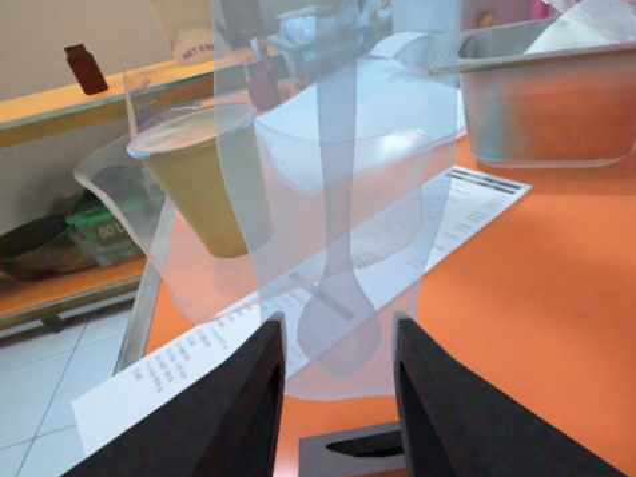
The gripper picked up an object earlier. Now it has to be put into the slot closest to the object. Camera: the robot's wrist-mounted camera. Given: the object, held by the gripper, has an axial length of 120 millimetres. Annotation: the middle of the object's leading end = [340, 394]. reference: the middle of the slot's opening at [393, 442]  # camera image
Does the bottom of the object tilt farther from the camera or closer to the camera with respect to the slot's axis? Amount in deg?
0°
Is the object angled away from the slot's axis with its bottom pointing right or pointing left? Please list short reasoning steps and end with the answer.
Bottom at [340, 394]
50 mm back along its center line: [338, 271]
If it were straight, that would be at [302, 278]
The difference has a component of 36.3 px right
At about 3.97 px/mm, that's 36.3 / 3.97 = 9.1 mm
Its top leans asin(9.1 / 50) = 10° that way, so its bottom points left
Answer: left
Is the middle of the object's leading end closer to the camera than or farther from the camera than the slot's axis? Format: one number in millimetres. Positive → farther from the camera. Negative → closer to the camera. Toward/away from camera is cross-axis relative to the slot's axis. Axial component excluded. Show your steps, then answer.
Bottom at [340, 394], slot at [393, 442]
Gap along the axis ≈ 30.1 mm
Pushed straight in, it lands at [355, 441]
Its miss has a component of 12.4 px farther from the camera
Scale that way ≈ 2.67 px/mm
Offset = 12.4 / 2.67 = 4.6 mm
Answer: 4.6
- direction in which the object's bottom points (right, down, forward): [0.00, 0.83, 0.56]
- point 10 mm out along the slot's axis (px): [390, 428]
